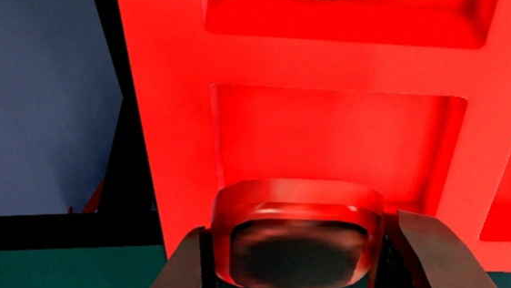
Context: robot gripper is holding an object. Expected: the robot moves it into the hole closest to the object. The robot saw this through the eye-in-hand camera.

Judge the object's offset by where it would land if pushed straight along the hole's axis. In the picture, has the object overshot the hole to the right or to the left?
It has overshot to the left.

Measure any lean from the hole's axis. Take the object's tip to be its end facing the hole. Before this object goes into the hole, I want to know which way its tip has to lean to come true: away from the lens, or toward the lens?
Away from the lens

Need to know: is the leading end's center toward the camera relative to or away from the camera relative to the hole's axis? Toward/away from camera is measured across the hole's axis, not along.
Toward

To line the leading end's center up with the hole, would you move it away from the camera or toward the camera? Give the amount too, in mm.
6.6 mm away
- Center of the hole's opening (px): (333,172)
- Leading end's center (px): (296,216)
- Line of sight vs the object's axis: 64°
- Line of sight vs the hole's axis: 52°
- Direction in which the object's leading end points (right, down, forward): [-0.03, -0.83, 0.55]
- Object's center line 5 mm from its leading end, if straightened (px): (295,237)
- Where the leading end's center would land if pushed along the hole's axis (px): (296,154)
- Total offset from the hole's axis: 10.3 mm
